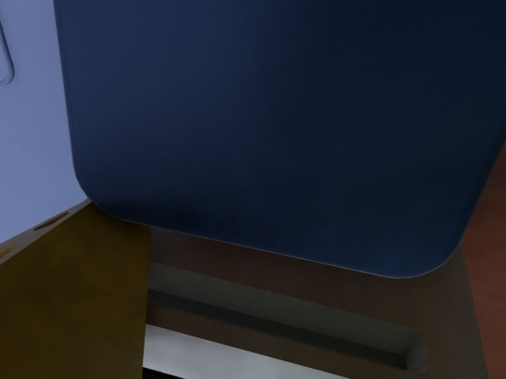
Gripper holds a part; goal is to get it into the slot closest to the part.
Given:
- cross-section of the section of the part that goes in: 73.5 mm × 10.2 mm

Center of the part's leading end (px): (254, 237)
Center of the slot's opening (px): (270, 312)
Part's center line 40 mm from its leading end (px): (281, 36)
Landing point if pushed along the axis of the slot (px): (245, 299)
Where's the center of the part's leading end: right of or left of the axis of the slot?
Left
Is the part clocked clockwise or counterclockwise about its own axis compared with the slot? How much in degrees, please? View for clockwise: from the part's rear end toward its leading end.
0 deg
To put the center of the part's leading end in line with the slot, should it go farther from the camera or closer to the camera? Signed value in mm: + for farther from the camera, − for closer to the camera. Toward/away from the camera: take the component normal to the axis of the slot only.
-2.1
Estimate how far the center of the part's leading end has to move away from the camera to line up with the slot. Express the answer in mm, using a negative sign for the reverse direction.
-2.1
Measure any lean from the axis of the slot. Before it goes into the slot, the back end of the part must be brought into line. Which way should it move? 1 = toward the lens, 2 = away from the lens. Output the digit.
1
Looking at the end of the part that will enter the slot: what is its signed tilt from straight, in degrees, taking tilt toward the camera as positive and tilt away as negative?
12°
